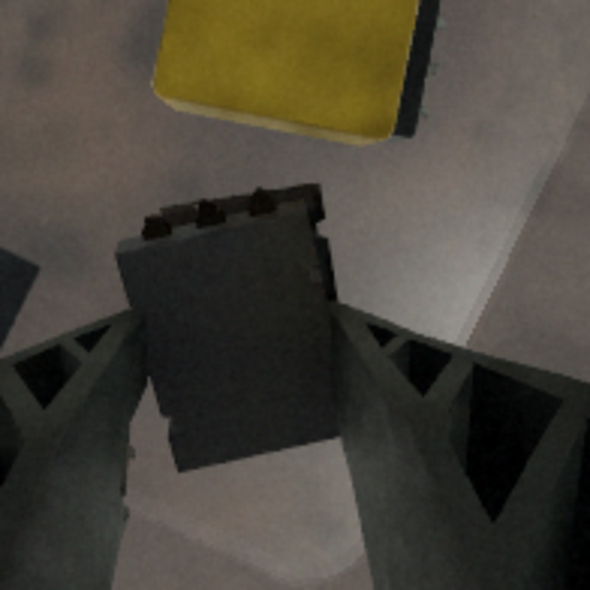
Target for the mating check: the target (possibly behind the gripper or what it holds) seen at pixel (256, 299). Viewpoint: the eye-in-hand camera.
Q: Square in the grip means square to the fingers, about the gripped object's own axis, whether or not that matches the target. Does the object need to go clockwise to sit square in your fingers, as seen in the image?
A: Yes

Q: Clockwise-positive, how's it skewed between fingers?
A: -12°

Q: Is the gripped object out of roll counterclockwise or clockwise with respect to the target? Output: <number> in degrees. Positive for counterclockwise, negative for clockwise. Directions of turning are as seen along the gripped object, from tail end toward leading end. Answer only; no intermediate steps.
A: 4

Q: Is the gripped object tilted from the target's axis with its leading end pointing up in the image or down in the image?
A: up

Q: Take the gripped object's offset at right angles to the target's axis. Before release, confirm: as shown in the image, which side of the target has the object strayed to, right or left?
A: Left

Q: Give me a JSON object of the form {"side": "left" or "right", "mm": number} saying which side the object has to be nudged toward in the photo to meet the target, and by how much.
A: {"side": "right", "mm": 1.8}

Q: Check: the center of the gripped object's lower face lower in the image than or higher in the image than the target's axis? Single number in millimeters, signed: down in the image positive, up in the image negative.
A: 1.5
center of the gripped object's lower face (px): (239, 328)
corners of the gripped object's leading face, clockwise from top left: (120, 238), (303, 197), (351, 412), (180, 450)
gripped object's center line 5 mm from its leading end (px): (239, 348)
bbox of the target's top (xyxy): [157, 180, 353, 418]
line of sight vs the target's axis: 7°
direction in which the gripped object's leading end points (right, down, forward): [-0.05, -0.28, 0.96]
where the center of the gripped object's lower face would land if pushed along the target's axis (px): (241, 312)
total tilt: 15°
